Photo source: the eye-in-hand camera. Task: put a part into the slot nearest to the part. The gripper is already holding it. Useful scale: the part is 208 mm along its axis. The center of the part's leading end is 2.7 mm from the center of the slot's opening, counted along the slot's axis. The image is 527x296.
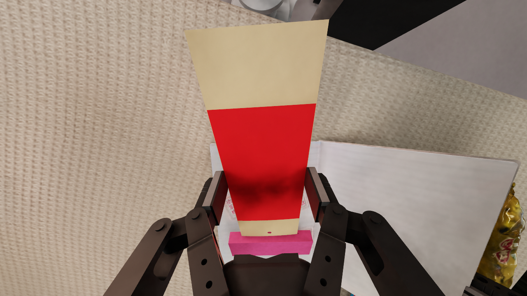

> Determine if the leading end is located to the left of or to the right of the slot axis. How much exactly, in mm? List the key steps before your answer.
Leading end at (269, 235), slot at (271, 234)
Gap along the axis ≈ 2.7 mm
Pushed straight in, it lands at (269, 236)
Its miss has a component of 1.9 px left
Scale that way ≈ 0.79 px/mm
Offset = 1.9 / 0.79 = 2.4 mm
So: left, 2.4 mm
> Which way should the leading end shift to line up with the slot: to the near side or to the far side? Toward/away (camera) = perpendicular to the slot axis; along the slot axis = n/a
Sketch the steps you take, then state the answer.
Leading end at (269, 235), slot at (271, 234)
Gap along the axis ≈ 2.7 mm
Pushed straight in, it lands at (269, 236)
Its miss has a component of 1.6 px to the near side
Scale that way ≈ 0.81 px/mm
Offset = 1.6 / 0.81 = 2.0 mm
So: far side
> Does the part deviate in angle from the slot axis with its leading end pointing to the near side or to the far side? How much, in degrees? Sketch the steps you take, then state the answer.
If it were straight, the part would be seen about 26° from end-on
It's seen about 25° from end-on
Its rear end leans 26 - 25 = 1° to the near side, so its leading end points to the far side
So: far side, 1°
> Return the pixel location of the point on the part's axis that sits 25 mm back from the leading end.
(268, 224)
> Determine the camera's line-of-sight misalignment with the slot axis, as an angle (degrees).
26°
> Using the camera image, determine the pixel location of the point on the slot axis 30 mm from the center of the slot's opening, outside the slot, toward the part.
(271, 221)
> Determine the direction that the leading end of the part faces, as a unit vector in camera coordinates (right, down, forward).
[0.05, 0.81, 0.58]
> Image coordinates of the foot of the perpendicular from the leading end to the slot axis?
(271, 233)
